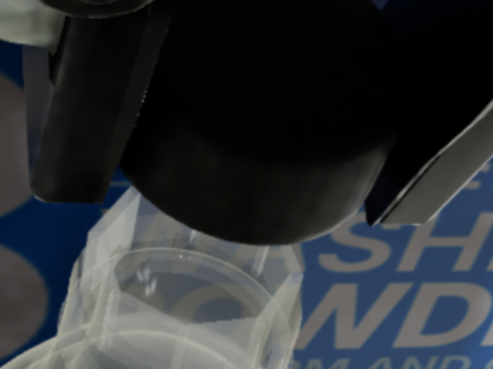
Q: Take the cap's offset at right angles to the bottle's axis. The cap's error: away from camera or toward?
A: Away from the camera.
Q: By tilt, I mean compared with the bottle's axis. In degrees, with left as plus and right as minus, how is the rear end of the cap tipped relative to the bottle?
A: -4.4°
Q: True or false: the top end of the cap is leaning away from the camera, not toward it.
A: False
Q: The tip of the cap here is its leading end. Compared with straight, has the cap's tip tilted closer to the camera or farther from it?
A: Farther from the camera.
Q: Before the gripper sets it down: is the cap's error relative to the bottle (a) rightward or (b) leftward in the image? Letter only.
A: a
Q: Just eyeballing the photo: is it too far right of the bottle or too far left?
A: It's too far right.
